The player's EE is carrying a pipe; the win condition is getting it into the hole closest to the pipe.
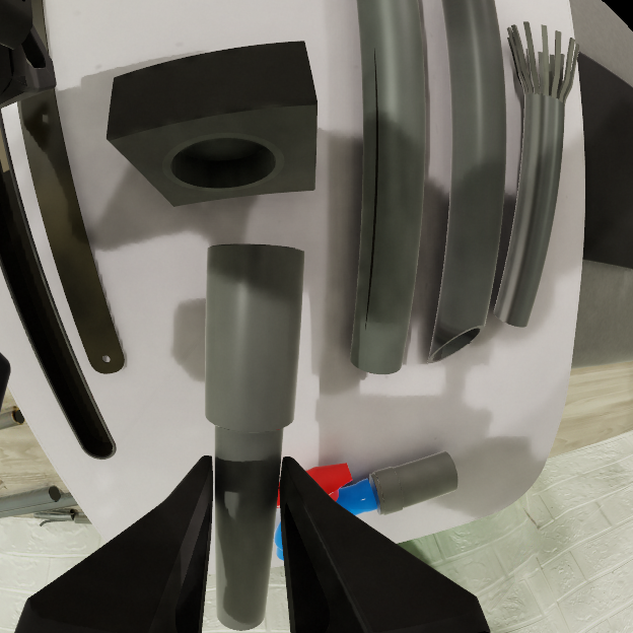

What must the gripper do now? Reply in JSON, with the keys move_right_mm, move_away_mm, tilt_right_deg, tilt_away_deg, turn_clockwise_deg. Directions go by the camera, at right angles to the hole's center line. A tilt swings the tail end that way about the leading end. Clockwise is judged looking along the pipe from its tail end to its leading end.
{"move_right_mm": -7.8, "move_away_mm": 0.4, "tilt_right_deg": 5, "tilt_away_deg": -12, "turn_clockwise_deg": 0}
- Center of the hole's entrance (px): (223, 166)
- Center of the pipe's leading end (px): (256, 249)
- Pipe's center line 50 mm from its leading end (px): (249, 421)
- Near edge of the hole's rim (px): (219, 138)
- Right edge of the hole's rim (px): (275, 163)
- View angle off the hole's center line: 60°
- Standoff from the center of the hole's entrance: 27.3 mm
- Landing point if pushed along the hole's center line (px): (250, 163)
